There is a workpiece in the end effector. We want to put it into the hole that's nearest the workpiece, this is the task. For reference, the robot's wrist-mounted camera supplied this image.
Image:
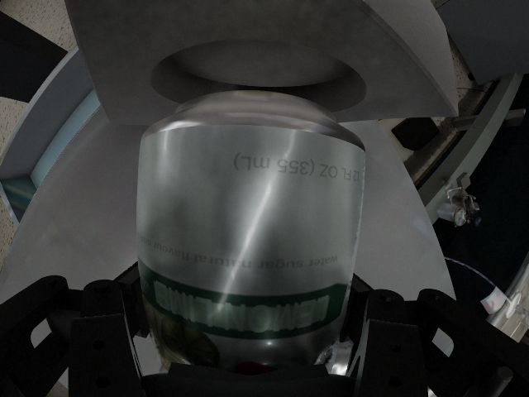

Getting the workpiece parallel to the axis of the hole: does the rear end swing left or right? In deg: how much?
right, 0.3°
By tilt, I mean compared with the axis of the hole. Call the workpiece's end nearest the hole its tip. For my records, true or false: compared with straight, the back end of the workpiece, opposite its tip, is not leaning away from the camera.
True
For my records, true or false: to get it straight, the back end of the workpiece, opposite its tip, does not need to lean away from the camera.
False
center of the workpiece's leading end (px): (255, 118)
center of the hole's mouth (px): (257, 92)
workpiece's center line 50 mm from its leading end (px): (246, 275)
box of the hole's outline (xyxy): [149, 39, 366, 115]
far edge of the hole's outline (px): (255, 115)
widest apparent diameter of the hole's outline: 217 px
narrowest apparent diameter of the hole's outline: 76 px
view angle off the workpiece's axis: 73.1°
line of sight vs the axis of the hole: 71.7°
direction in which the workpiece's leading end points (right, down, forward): [0.06, -1.00, -0.05]
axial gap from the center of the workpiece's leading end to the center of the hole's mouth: 9 mm
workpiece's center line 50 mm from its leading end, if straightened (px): (247, 270)
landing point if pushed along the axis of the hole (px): (256, 92)
